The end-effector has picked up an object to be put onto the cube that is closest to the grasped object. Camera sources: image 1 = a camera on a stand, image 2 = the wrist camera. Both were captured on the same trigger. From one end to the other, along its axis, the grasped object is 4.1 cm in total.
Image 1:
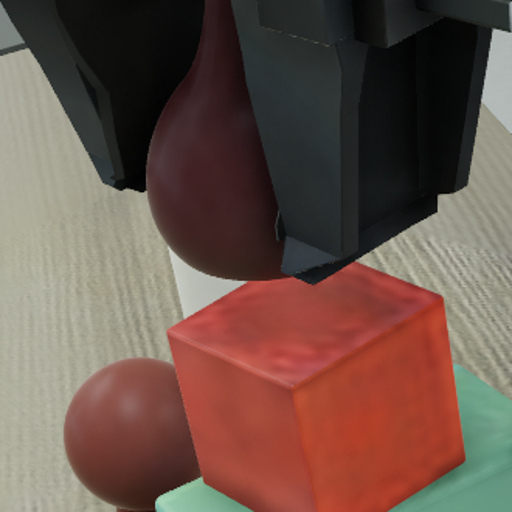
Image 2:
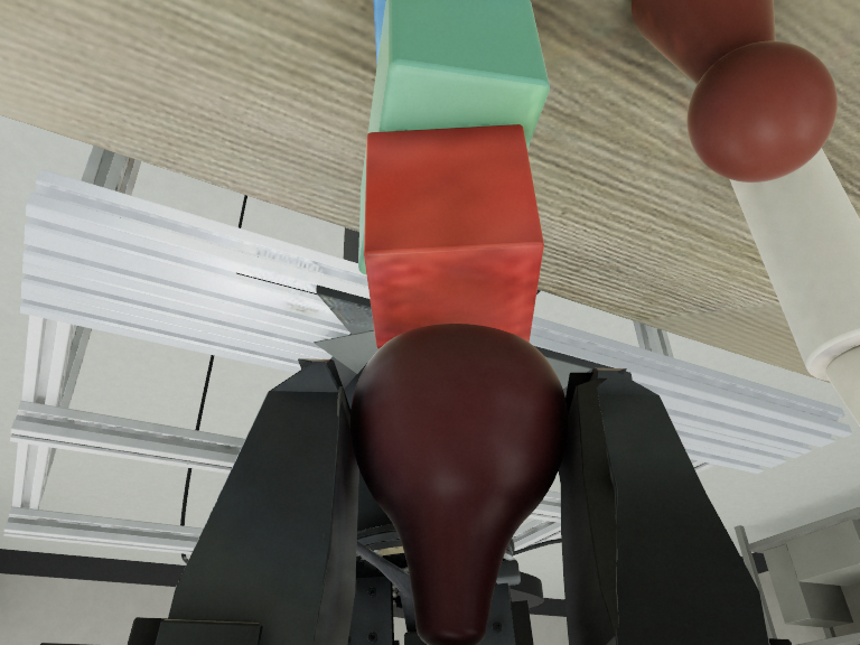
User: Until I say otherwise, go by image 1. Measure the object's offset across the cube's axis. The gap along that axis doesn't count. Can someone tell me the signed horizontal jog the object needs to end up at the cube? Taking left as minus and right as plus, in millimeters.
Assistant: +1.8 mm

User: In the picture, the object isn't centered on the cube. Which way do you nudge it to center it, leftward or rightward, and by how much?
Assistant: Rightward, 1.8 mm

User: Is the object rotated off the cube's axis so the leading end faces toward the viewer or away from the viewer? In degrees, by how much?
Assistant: 4° away

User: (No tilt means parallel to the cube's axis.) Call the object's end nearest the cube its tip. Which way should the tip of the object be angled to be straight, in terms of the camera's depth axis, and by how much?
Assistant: Toward the camera, 4°

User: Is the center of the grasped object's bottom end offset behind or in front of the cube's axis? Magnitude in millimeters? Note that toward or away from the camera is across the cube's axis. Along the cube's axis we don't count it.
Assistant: 1.3 mm in front

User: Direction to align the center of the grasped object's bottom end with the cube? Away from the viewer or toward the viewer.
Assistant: Away

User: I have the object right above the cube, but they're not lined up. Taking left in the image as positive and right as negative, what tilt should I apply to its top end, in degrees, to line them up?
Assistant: 4°

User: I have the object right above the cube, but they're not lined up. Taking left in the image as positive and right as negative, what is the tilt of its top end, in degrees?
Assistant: -4°

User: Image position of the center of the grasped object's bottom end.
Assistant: [271, 228]

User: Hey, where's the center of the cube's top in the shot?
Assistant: [300, 309]

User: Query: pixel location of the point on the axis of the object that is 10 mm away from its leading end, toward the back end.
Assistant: [264, 166]

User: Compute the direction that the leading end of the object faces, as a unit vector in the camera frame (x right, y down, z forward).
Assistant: [0.23, 0.78, 0.58]

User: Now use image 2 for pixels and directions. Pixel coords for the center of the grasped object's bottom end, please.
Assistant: [460, 370]

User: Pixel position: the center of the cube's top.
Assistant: [454, 305]

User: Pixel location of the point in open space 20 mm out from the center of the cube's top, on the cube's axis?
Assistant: [461, 407]

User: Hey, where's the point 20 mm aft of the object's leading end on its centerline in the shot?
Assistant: [455, 491]

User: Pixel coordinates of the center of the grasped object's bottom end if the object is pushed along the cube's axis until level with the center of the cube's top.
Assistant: [454, 297]

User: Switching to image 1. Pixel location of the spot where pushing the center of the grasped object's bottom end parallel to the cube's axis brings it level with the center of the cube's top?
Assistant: [288, 316]

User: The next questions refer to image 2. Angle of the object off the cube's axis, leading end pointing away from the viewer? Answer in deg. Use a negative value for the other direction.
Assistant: 0
